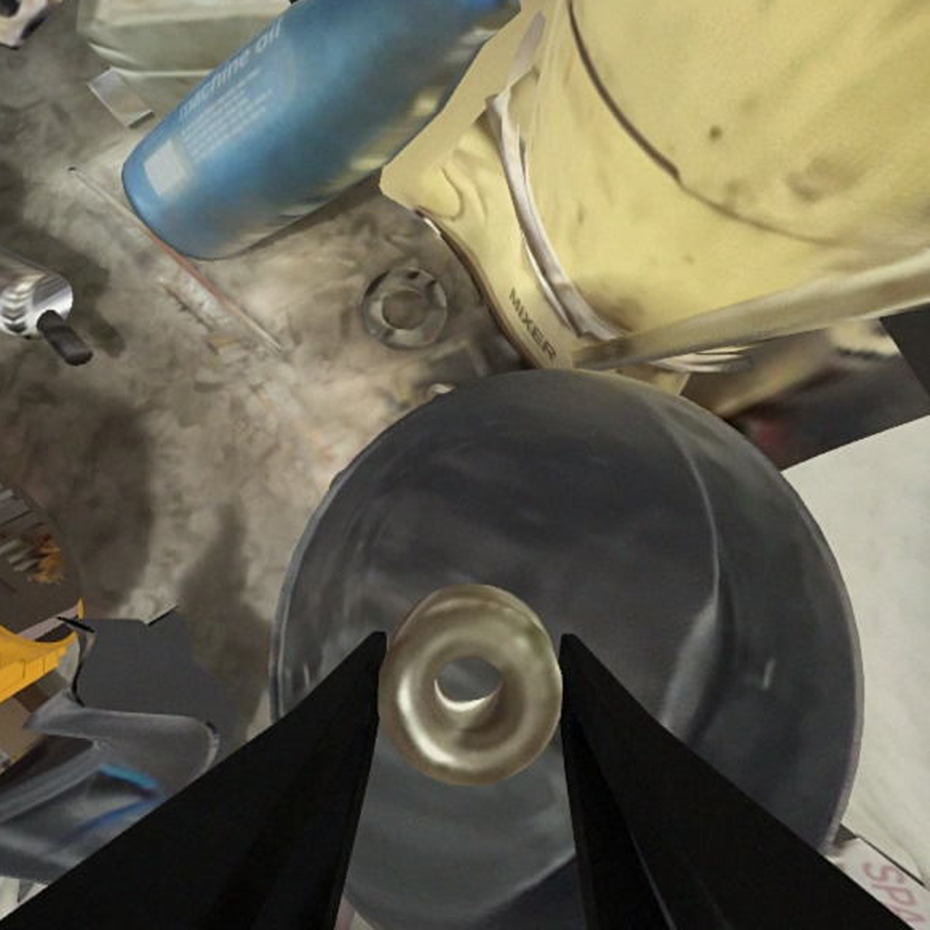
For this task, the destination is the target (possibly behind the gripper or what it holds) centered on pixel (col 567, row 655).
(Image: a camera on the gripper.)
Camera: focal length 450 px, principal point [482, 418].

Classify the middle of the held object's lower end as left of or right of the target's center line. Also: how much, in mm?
24.0 mm left

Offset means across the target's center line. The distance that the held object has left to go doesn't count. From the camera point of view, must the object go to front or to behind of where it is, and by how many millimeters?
To behind, 8.2 mm

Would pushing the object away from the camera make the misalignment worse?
No

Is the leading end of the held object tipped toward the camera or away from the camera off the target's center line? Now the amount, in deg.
10 deg toward

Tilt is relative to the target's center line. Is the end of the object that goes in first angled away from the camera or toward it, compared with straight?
toward

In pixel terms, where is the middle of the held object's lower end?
[470, 667]

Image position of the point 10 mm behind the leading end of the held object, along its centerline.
[470, 694]

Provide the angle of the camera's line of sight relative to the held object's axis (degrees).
30

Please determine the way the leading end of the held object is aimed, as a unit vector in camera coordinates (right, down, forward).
[-0.01, -0.01, 1.00]

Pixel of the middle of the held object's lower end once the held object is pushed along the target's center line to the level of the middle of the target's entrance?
[471, 649]
